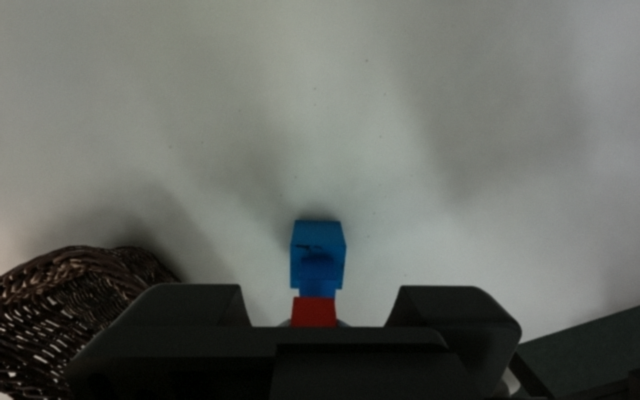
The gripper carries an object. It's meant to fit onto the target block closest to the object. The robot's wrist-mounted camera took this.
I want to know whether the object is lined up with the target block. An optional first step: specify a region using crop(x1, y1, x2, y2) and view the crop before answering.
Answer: crop(260, 260, 360, 360)
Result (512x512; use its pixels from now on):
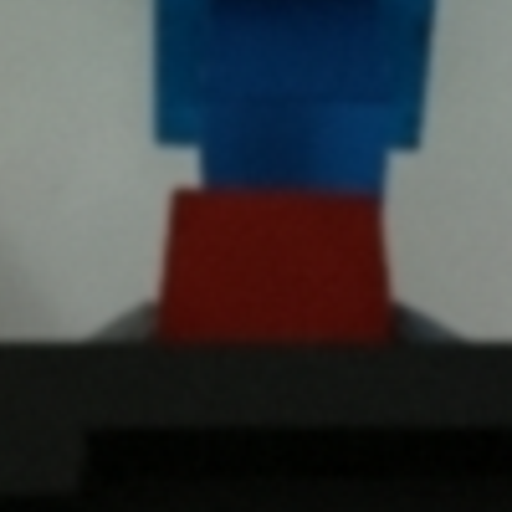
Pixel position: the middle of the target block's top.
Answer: (293, 175)
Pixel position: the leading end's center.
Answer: (270, 272)
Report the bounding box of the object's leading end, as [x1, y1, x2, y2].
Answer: [166, 184, 379, 355]
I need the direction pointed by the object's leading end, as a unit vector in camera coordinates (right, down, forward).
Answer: [-0.03, -0.29, 0.96]
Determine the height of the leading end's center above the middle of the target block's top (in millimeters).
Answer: 18.4 mm
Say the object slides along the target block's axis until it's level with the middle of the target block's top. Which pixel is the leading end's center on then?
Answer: (272, 173)
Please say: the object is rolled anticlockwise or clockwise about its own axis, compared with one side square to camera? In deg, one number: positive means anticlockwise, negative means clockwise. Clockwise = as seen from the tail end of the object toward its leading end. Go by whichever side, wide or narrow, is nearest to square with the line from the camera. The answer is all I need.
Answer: -3
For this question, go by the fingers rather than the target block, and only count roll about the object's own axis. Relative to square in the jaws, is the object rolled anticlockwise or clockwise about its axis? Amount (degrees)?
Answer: Clockwise, 2°
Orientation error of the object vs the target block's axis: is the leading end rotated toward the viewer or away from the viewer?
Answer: Away
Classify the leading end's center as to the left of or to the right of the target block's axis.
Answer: Left
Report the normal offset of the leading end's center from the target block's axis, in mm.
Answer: 3.4 mm
